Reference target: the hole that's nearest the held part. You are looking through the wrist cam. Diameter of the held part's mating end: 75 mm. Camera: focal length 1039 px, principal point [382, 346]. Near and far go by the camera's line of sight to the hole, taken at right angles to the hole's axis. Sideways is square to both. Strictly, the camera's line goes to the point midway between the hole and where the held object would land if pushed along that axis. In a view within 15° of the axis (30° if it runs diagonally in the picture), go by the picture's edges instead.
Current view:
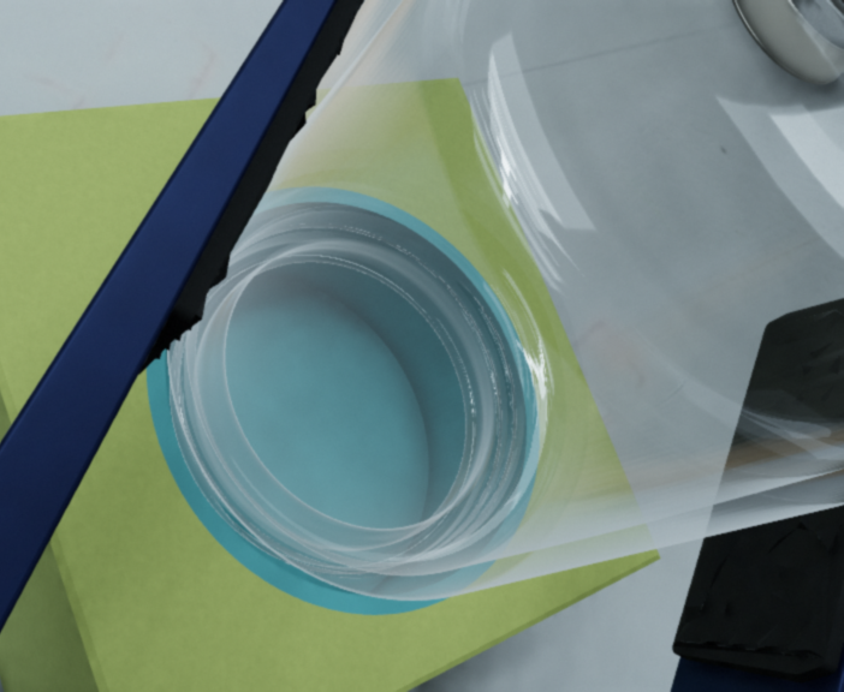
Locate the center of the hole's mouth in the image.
[362, 387]
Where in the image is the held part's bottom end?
[333, 403]
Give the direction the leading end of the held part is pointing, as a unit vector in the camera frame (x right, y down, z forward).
[-0.46, 0.32, 0.83]
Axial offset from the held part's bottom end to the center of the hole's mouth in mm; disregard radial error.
3.3 mm
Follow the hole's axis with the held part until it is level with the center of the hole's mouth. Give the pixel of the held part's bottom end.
[325, 408]
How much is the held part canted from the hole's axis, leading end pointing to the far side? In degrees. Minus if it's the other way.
3
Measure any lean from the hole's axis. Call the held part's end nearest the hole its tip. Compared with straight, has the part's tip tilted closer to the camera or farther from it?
Farther from the camera.
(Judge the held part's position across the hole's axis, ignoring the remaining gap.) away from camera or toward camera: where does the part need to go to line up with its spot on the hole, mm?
away from camera, 9.4 mm
